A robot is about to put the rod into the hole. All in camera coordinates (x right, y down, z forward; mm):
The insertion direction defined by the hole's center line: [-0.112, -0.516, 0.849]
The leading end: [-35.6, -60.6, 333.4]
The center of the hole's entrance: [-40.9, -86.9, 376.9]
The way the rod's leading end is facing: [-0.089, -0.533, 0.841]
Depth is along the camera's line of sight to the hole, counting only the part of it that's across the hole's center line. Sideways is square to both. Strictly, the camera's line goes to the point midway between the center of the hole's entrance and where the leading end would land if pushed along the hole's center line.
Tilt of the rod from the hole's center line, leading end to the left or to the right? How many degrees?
1 degree right
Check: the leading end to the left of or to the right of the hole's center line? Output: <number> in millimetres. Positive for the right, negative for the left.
0
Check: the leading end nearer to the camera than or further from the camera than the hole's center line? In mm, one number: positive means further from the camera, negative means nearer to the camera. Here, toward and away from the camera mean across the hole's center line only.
0
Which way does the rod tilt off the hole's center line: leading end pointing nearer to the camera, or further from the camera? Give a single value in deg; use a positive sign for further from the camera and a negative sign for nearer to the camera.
-1
